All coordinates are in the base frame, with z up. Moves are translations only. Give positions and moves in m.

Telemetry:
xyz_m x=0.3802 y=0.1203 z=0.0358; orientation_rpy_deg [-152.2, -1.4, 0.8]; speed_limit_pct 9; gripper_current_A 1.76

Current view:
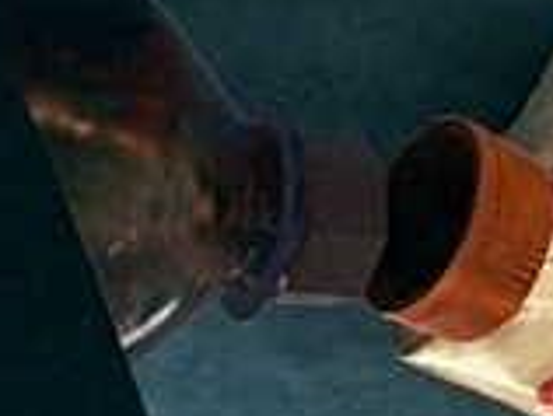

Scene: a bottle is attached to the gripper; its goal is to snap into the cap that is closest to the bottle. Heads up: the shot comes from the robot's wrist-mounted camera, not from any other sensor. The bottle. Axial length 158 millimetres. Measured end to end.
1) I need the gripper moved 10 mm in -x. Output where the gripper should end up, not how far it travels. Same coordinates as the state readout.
x=0.3702 y=0.1203 z=0.0358
